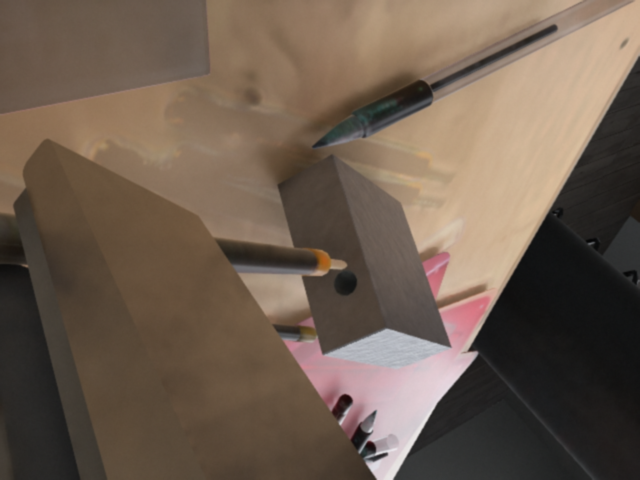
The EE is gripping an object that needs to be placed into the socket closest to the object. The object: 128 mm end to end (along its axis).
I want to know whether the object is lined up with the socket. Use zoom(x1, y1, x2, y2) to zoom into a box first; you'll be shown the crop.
zoom(270, 190, 410, 330)
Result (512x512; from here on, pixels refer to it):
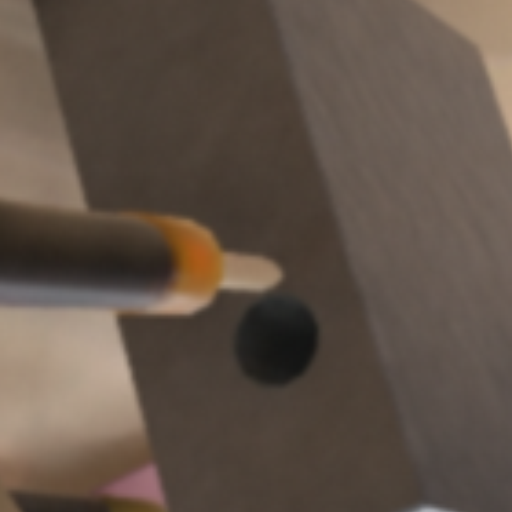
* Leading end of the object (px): [275, 275]
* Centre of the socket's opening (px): [276, 340]
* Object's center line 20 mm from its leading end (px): [184, 267]
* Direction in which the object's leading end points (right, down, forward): [0.33, 0.06, 0.94]
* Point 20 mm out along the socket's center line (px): [130, 283]
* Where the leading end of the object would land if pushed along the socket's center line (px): [288, 280]
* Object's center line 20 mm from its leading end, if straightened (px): [129, 210]
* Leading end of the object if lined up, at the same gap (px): [262, 335]
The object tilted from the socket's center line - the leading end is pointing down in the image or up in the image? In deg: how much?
6 degrees up
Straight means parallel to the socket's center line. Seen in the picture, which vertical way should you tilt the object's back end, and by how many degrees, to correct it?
Up, 6°
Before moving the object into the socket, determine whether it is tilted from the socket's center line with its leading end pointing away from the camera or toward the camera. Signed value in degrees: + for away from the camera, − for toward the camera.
15
